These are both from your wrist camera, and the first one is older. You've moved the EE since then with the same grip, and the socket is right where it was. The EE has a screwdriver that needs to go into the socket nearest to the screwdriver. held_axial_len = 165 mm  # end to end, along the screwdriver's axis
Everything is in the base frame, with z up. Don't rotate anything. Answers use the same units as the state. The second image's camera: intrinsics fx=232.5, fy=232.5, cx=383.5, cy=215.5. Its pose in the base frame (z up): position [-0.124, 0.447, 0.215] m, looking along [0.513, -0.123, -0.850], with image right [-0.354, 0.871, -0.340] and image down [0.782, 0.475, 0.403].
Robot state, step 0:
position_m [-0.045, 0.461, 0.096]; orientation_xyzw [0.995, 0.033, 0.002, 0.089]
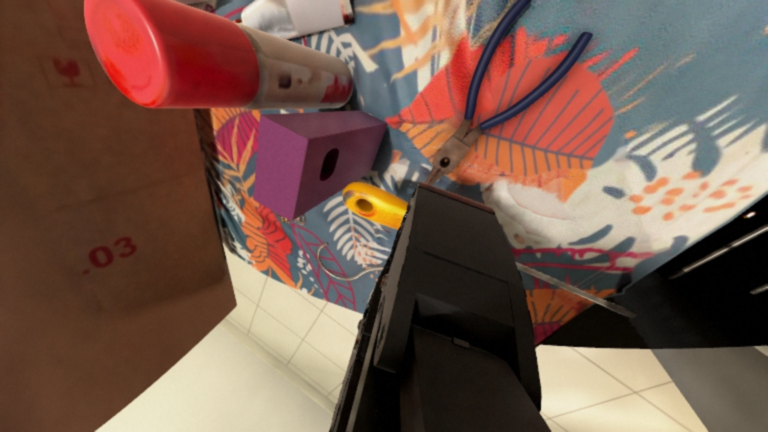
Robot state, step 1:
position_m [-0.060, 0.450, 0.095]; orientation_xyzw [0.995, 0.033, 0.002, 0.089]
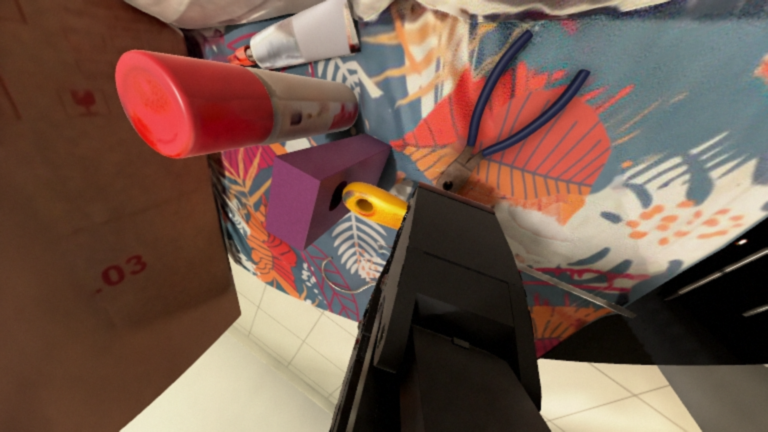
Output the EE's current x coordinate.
-0.060 m
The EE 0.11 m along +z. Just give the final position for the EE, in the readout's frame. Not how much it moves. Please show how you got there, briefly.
Now at [-0.060, 0.450, 0.095]
Move by [0.000, 0.000, 0.110]
x: -0.060 + 0.000 = -0.060
y: 0.450 + 0.000 = 0.450
z: 0.095 + 0.110 = 0.205
Final answer: [-0.060, 0.450, 0.205]
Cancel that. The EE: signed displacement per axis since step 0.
[-0.015, -0.011, -0.001]
